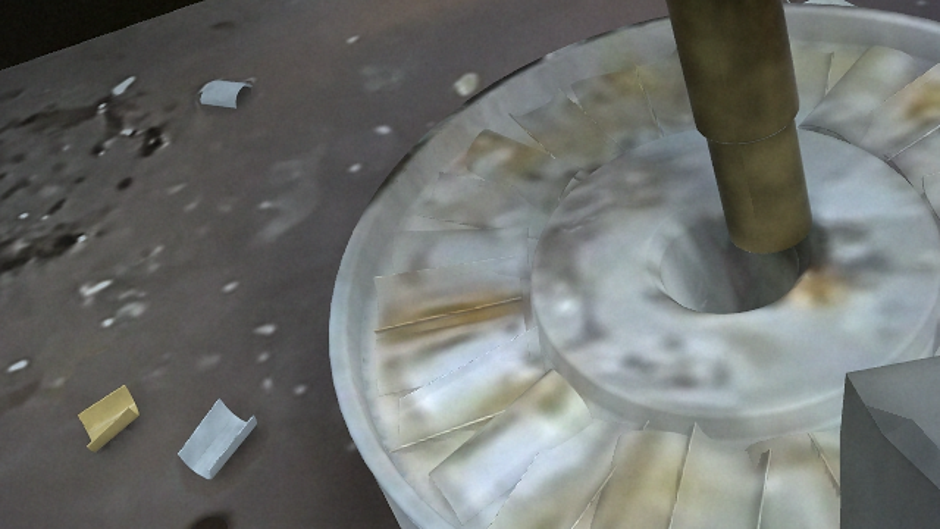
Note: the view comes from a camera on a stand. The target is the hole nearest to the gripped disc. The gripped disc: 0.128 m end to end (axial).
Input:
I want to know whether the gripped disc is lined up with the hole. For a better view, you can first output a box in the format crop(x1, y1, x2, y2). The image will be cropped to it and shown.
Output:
crop(540, 50, 940, 450)
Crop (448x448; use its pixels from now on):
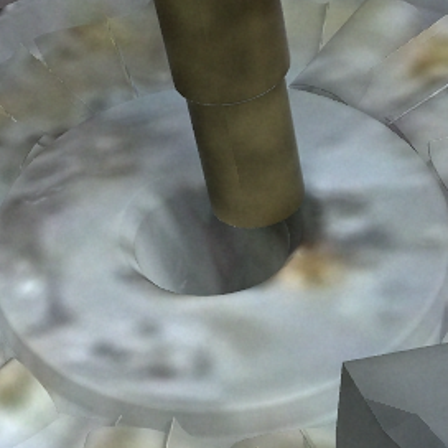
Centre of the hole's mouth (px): x=209, y=226
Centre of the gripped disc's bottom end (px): x=257, y=199
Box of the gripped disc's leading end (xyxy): [211, 170, 305, 229]
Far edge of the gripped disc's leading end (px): x=255, y=171
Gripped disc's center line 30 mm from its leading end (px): x=220, y=19
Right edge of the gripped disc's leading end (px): x=305, y=191
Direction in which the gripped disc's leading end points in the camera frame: [0.31, 0.76, 0.57]
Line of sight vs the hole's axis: 44 degrees
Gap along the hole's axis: 1.4 mm
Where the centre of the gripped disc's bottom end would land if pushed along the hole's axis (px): x=258, y=206

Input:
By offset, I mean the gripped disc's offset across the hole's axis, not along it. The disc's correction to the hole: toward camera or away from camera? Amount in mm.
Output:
Toward camera, 3.3 mm.

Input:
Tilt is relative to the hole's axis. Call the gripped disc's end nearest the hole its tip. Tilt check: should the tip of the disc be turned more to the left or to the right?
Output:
left

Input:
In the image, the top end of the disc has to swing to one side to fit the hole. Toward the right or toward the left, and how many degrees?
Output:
Toward the right, 6°

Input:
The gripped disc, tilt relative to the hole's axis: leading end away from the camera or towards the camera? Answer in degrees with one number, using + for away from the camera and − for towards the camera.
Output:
-7

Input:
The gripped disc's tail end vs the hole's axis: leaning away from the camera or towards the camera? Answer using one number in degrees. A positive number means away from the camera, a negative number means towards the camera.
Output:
7
